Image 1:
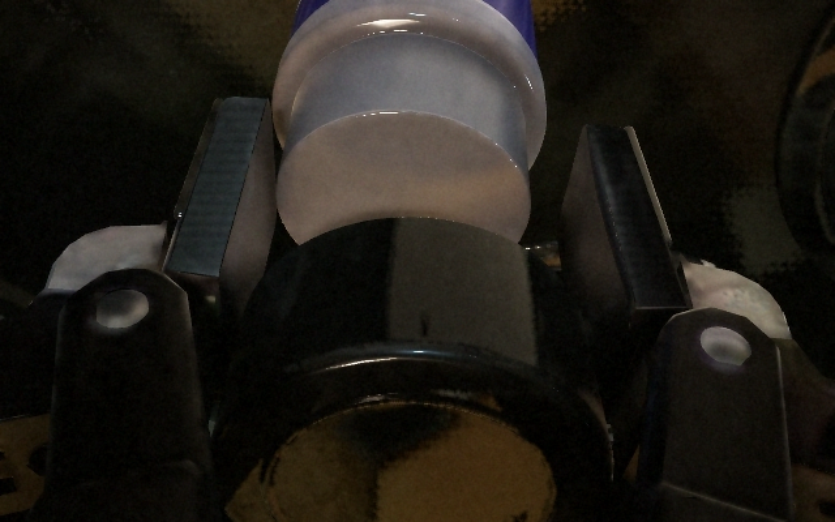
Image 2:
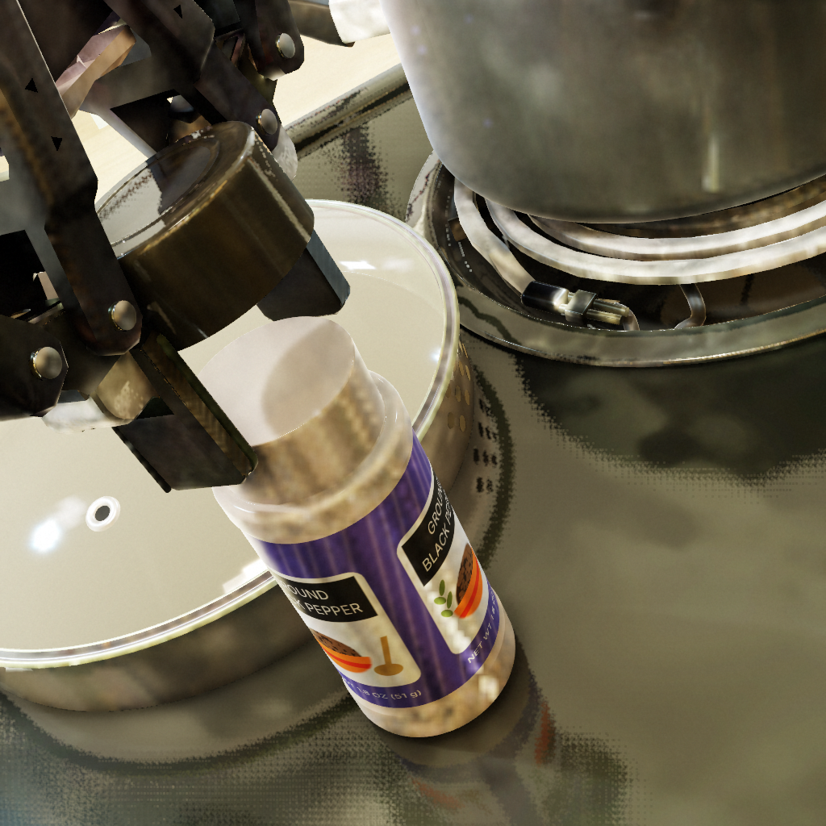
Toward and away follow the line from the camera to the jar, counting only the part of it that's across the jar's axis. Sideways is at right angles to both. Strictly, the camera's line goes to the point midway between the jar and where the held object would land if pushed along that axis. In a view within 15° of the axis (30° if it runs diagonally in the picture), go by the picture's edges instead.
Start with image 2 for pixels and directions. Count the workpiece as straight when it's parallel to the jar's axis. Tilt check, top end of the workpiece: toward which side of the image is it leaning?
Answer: Left

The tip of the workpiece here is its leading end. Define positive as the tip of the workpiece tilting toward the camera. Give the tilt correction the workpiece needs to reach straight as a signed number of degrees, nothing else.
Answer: -9

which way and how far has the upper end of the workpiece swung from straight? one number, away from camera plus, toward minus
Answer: +9°

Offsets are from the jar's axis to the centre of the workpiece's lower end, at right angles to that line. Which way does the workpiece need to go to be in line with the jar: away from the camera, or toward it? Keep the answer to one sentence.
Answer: It needs to go toward the camera.

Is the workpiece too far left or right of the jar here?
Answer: right

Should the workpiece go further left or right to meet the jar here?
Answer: left

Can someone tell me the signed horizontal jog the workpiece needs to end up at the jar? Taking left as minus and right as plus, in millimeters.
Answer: -1.6 mm
